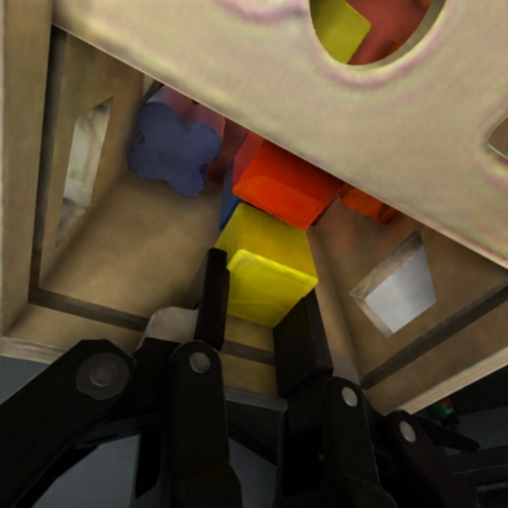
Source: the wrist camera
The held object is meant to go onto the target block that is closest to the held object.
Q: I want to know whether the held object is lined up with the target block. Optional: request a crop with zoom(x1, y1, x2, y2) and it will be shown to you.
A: zoom(140, 140, 350, 350)
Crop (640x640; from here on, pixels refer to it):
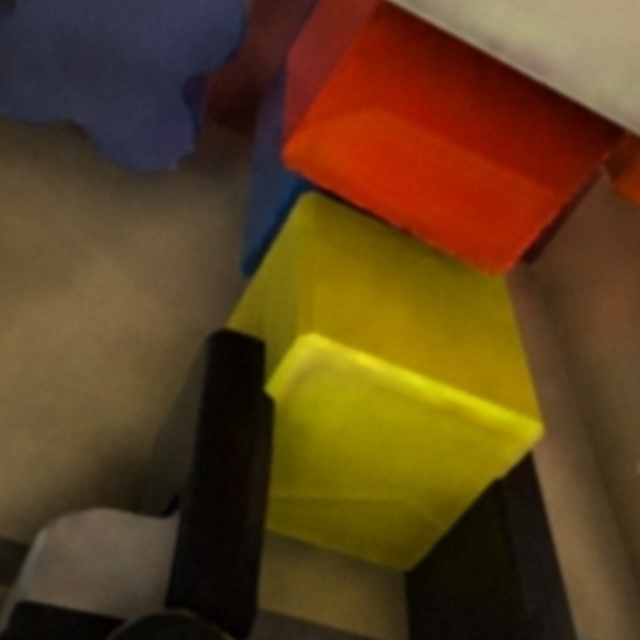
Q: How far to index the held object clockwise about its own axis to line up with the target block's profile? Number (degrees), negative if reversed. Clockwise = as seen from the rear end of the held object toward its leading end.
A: 0.6
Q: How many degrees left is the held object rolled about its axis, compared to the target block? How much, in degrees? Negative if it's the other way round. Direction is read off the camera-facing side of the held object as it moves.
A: 0.6
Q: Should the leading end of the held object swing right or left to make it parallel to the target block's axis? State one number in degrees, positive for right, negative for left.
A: -0.5
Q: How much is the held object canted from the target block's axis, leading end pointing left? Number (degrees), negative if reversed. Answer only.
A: -0.5
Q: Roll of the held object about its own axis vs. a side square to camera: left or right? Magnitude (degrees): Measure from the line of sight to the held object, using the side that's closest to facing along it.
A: right, 30.9°
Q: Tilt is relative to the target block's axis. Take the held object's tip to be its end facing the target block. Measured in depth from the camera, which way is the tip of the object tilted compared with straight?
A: Toward the camera
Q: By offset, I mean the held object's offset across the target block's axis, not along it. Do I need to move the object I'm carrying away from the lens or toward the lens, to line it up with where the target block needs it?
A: I need to move it toward the lens.
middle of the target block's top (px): (370, 242)
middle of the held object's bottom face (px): (355, 315)
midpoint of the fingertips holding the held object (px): (343, 427)
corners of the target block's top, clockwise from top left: (330, 113), (512, 206), (404, 348), (235, 277)
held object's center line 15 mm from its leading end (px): (359, 392)
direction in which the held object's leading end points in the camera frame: [-0.02, -0.66, 0.75]
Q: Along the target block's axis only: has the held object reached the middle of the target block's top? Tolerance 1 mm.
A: no
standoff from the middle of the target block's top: 14 mm
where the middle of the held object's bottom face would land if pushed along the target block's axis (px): (352, 257)
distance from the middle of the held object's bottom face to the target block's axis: 4 mm
